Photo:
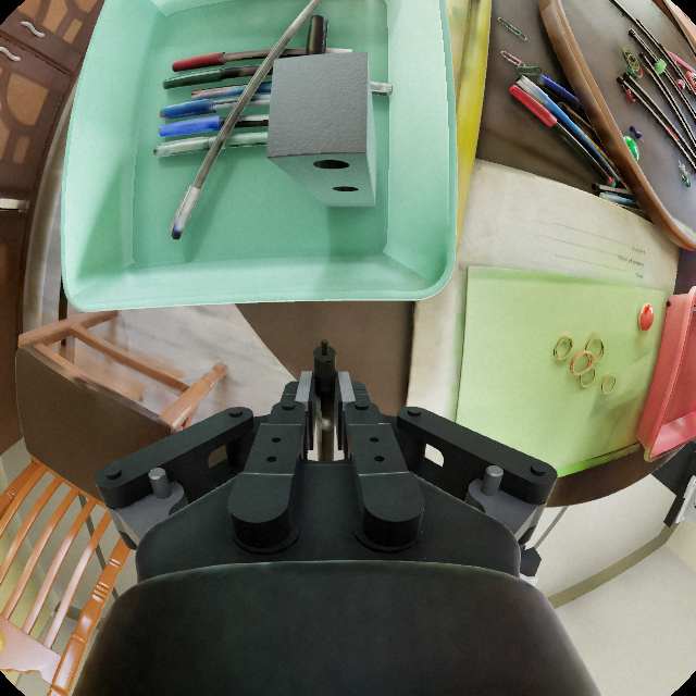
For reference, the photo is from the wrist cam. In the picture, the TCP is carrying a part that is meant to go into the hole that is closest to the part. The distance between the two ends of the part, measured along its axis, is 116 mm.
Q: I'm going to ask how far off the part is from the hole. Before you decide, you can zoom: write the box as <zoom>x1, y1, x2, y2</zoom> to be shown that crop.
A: <zoom>160, 110, 550, 500</zoom>
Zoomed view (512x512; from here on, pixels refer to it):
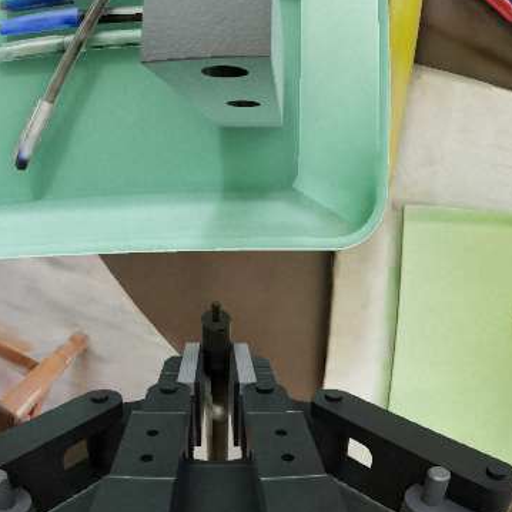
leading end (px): (215, 301)
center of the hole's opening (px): (225, 71)
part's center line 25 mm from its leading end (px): (216, 356)
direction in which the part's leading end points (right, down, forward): [0.05, -0.73, -0.68]
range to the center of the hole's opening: 12.7 cm
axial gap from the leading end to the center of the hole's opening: 68.3 mm
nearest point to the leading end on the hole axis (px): (221, 305)
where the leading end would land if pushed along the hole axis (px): (218, 75)

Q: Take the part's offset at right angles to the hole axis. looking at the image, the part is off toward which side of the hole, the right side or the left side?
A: the left side

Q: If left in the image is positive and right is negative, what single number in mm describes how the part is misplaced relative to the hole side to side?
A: +1.7 mm

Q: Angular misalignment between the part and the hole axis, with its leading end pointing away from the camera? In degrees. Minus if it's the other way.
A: -27

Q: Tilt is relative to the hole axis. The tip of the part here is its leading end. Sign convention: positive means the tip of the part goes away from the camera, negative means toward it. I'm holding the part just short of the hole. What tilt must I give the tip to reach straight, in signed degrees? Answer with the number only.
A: 27

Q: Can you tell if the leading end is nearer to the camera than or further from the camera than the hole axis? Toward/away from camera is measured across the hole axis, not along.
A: further
